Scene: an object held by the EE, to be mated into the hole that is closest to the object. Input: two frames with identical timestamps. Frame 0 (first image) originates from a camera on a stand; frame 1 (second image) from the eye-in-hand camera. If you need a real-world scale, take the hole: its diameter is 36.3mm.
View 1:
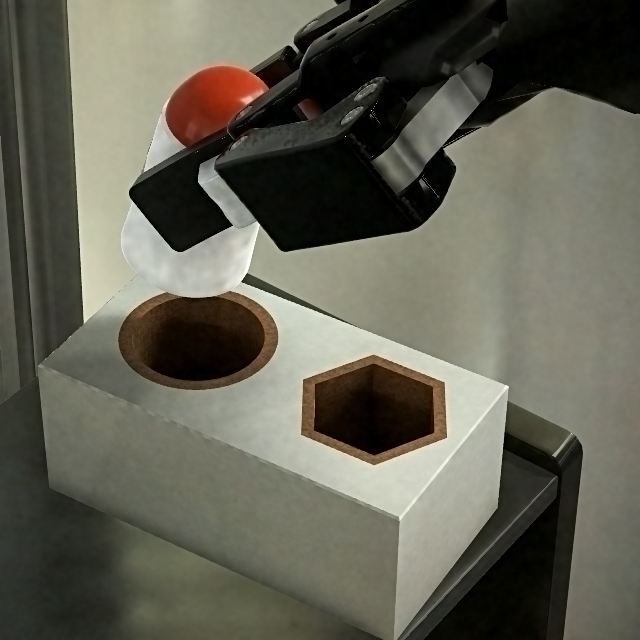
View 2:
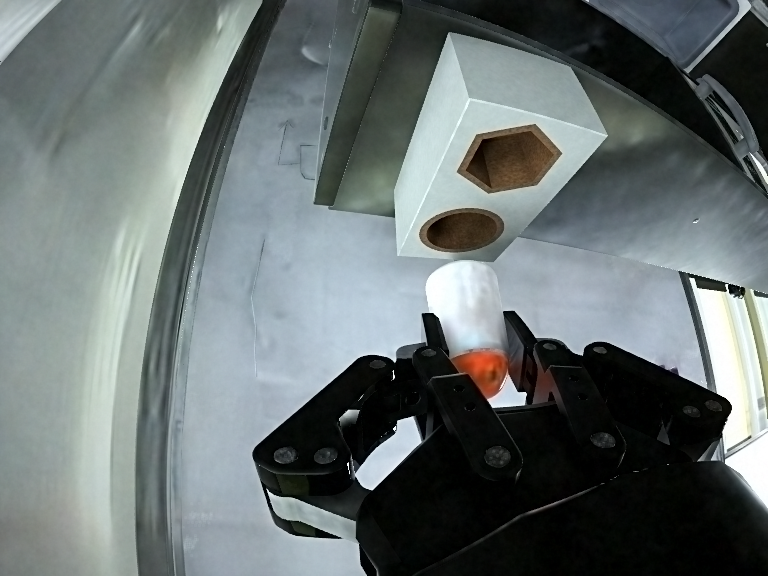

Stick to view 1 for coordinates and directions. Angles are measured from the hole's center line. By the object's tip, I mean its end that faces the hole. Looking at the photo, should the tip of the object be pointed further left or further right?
It should be pointed further right.

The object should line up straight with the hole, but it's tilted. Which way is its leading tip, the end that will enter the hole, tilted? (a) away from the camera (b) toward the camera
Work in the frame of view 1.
a

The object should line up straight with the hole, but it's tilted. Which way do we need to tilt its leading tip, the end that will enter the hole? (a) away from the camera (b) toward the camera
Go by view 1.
b

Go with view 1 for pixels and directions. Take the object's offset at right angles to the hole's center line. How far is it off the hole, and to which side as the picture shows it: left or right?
3 mm to the left

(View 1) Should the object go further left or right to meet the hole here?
right

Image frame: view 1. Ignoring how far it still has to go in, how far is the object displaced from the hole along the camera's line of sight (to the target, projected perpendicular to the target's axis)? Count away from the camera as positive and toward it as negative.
+4 mm
